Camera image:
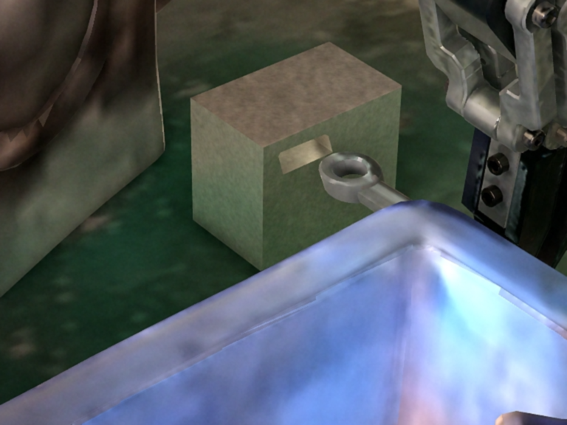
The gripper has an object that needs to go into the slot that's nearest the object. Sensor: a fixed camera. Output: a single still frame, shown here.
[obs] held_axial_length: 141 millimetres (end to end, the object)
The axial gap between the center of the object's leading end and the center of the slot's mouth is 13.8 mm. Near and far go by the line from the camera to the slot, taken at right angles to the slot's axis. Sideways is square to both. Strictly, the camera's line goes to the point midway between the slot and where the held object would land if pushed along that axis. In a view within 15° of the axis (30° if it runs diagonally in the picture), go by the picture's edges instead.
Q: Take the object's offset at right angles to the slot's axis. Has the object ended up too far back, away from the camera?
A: No
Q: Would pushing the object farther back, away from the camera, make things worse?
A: No
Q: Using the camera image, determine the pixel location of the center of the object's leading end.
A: (330,161)
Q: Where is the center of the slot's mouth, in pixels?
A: (306,152)
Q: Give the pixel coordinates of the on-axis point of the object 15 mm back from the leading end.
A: (365,184)
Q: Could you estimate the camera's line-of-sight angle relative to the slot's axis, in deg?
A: 51
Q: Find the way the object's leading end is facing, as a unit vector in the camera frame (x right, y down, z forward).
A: [-0.65, -0.46, 0.60]
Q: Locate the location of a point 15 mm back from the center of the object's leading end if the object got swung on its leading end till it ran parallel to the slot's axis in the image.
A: (364,184)
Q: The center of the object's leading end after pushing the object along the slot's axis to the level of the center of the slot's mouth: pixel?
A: (300,141)
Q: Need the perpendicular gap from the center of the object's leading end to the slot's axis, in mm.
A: 5.6
